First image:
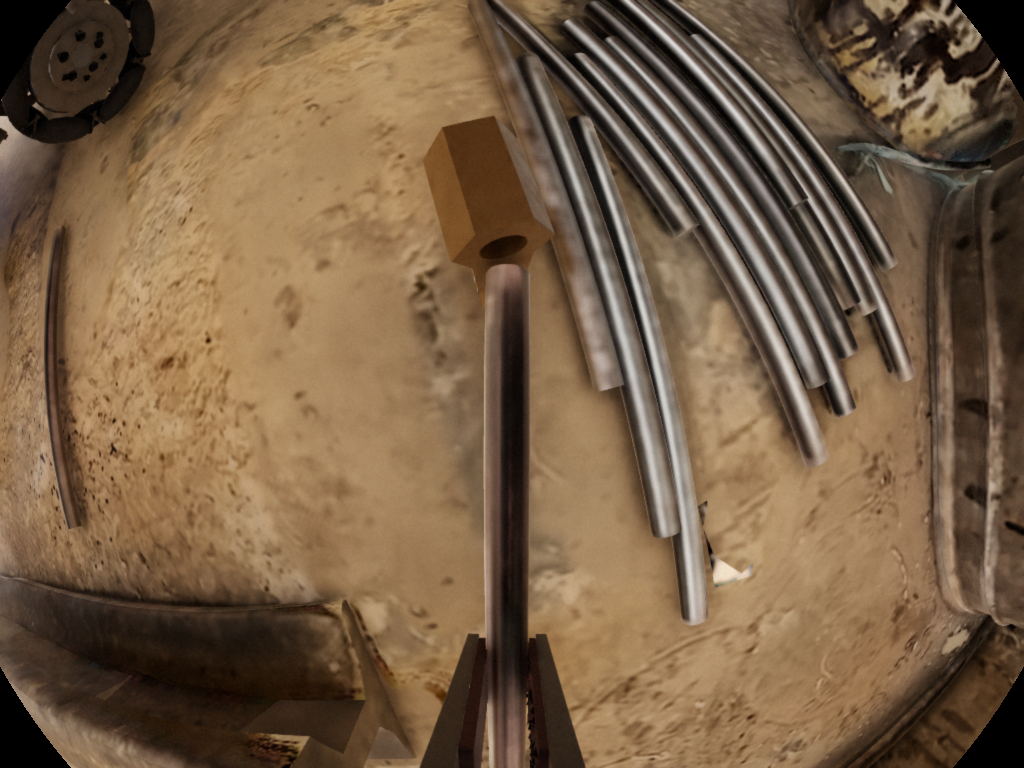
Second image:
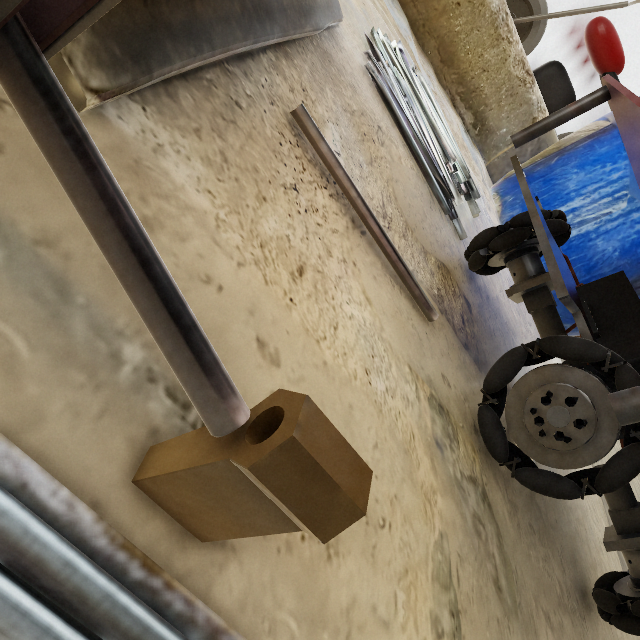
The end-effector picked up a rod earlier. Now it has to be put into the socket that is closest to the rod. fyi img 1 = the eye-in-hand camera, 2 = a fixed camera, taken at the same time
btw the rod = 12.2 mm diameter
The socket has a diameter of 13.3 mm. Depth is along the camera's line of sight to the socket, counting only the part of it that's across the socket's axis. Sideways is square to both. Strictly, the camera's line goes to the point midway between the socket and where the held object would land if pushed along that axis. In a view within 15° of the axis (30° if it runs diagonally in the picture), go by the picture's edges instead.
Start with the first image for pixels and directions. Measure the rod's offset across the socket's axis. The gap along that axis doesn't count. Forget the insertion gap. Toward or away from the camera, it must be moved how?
Toward the camera

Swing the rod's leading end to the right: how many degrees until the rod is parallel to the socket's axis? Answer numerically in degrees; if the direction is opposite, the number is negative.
-17

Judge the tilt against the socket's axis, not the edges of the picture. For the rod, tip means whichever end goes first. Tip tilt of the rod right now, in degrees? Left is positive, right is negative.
-17°

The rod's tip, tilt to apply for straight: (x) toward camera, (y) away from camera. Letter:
x

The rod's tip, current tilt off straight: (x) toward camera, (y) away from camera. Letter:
y
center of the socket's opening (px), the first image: (503, 247)
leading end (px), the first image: (507, 270)
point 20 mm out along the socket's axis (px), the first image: (526, 317)
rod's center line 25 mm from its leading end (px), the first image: (507, 357)
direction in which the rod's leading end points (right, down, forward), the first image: [0.00, -1.00, 0.09]
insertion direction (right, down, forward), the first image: [-0.29, -0.96, 0.07]
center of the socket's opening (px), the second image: (264, 424)
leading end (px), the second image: (232, 425)
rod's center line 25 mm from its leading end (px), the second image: (187, 348)
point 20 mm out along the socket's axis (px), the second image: (218, 375)
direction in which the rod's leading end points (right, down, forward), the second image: [0.46, 0.87, 0.17]
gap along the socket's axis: 3.4 mm
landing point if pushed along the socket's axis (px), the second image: (240, 433)
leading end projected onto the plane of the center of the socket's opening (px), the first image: (504, 260)
